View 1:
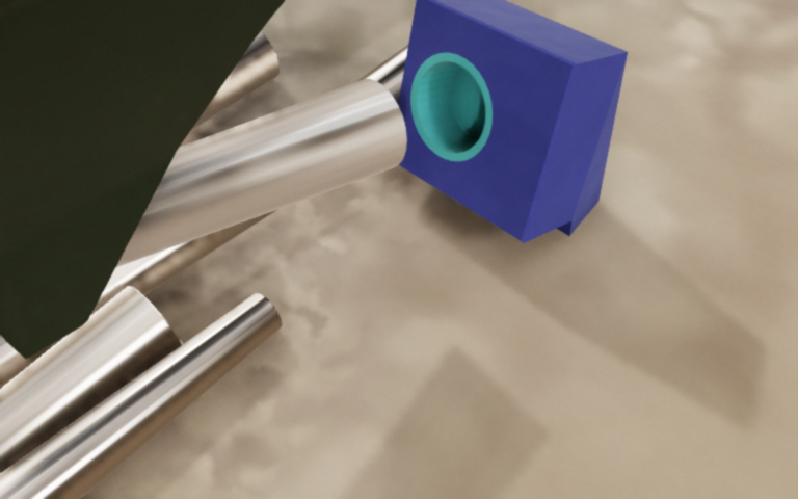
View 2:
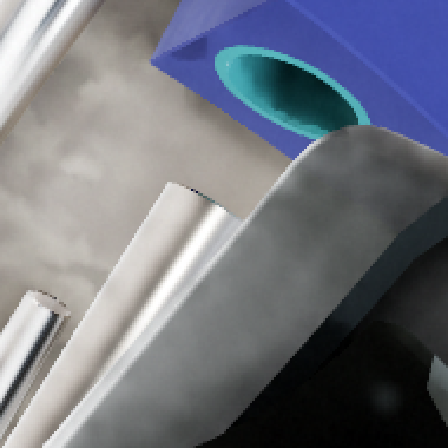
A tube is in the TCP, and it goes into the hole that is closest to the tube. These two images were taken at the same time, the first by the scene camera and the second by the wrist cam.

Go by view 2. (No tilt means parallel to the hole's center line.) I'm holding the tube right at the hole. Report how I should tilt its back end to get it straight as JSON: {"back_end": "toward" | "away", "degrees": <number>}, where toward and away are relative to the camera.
{"back_end": "toward", "degrees": 6}

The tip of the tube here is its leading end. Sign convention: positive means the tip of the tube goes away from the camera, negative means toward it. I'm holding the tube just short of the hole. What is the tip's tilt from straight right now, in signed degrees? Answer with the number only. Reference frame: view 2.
-6

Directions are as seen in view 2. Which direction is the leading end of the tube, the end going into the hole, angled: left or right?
right

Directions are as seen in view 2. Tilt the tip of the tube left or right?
Left
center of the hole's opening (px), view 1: [449, 108]
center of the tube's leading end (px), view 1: [378, 123]
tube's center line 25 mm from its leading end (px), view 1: [285, 158]
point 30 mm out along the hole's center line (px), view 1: [359, 131]
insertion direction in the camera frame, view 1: [0.70, -0.29, 0.65]
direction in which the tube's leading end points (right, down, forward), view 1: [0.77, -0.37, 0.52]
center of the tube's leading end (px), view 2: [227, 220]
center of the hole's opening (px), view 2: [292, 97]
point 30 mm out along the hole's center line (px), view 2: [211, 260]
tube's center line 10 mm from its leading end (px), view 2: [190, 274]
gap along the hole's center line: 23.5 mm
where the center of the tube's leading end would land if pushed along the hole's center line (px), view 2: [289, 94]
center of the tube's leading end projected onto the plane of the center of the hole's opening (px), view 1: [447, 106]
